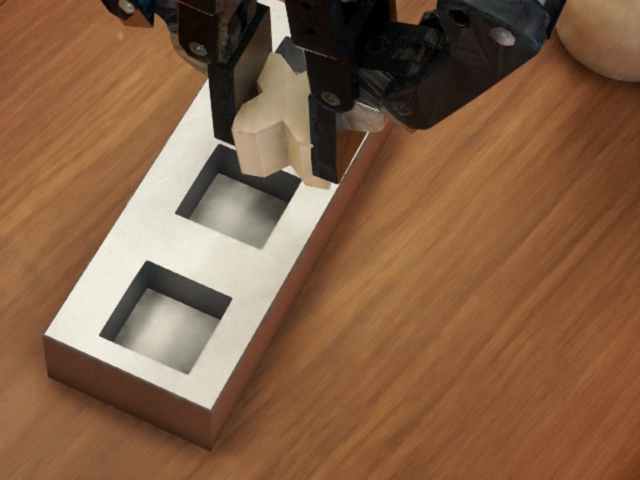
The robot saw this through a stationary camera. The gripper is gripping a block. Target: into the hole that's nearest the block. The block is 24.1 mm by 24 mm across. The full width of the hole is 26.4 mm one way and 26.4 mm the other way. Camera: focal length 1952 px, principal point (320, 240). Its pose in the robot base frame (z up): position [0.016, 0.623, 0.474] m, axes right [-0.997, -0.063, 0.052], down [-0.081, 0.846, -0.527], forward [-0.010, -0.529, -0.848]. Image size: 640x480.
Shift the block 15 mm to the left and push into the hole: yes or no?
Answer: No. Swing the block's top 6° to the right and 7° away from the viewer, pivoting on its lower end. Twist it 11° clockwise, as seen from its top. Then make that move, and slide it straight in.
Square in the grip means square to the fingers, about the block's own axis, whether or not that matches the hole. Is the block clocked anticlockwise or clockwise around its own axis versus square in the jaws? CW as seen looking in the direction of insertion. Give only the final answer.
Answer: anticlockwise
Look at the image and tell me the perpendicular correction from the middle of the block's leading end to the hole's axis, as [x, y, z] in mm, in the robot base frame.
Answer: [14.7, 0.8, 0.0]
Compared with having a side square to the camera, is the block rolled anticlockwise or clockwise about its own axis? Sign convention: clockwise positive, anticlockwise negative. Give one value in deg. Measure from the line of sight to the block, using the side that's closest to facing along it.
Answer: +23
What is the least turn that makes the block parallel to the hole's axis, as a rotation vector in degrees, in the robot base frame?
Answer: [8, -6, 0]
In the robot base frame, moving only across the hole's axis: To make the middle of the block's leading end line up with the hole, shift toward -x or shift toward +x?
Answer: +x
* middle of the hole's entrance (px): (239, 196)
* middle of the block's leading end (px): (296, 143)
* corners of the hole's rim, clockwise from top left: (218, 142), (303, 179), (261, 251), (174, 213)
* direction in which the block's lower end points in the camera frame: [0.06, 0.42, 0.91]
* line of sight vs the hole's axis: 33°
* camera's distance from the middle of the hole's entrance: 53.7 cm
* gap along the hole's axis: 27 mm
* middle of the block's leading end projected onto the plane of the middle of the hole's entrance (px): (292, 198)
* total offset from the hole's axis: 15 mm
